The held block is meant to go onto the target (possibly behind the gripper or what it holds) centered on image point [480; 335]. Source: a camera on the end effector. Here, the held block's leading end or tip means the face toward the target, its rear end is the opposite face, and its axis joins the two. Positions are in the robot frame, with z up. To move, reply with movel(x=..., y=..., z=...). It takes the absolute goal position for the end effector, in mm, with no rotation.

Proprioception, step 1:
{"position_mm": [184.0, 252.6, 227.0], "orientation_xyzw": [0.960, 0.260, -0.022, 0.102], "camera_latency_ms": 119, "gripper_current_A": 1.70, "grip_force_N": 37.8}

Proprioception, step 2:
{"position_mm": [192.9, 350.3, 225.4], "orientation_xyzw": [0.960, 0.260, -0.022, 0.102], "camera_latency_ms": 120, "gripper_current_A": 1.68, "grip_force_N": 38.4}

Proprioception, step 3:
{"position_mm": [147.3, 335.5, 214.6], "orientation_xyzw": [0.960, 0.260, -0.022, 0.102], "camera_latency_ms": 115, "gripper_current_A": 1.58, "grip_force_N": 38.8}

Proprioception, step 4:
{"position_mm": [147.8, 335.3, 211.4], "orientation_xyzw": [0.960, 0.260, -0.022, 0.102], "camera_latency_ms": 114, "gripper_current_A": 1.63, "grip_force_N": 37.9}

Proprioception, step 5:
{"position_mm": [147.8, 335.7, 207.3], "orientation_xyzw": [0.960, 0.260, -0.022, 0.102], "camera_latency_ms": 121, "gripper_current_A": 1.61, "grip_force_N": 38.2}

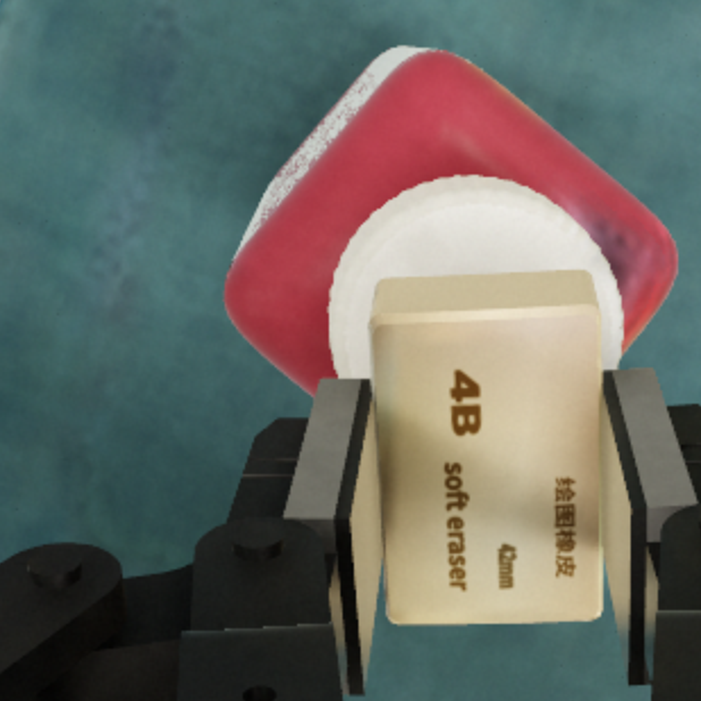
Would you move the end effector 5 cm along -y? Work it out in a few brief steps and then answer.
Now at [147.8, 335.7, 207.3]
Move by [0.0, -50.0, 0.0]
x: 147.8 + 0.0 = 147.8
y: 335.7 - 50.0 = 285.7
z: 207.3 + 0.0 = 207.3
Answer: movel(x=147.8, y=285.7, z=207.3)
